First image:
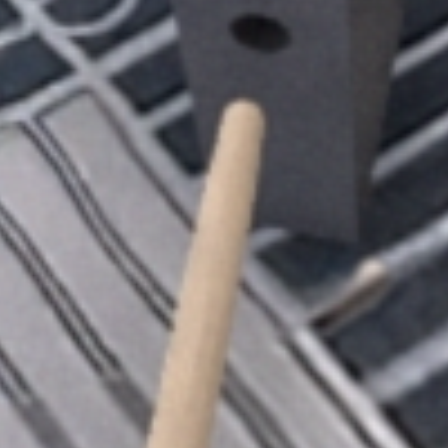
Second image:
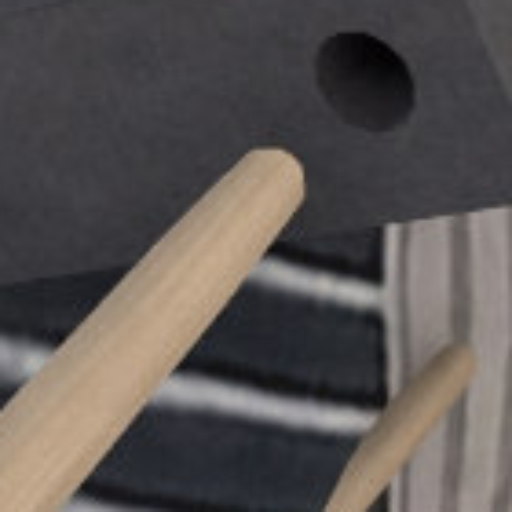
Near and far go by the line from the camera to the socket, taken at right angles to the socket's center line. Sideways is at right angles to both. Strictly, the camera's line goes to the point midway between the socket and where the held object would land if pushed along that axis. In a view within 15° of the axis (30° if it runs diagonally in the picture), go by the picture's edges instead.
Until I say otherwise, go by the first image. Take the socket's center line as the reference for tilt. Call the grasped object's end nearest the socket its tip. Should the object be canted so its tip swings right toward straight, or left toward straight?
Right
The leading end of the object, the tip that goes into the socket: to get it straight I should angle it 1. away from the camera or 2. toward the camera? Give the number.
2
